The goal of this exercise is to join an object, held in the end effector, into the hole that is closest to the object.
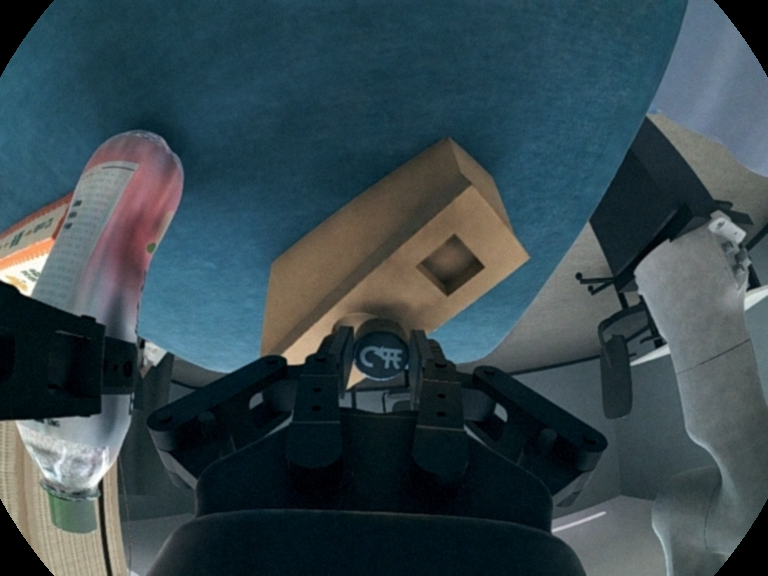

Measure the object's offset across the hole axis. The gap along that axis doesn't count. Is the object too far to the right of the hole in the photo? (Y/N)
Y

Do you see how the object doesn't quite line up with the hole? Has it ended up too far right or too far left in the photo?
It's ended up too far right.

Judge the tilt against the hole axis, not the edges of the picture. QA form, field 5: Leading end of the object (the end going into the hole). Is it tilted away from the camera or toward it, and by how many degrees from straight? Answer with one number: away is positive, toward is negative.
17°

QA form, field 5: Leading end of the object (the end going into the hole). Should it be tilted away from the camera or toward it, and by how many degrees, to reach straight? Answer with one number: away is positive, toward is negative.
-17°

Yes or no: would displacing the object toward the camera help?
No
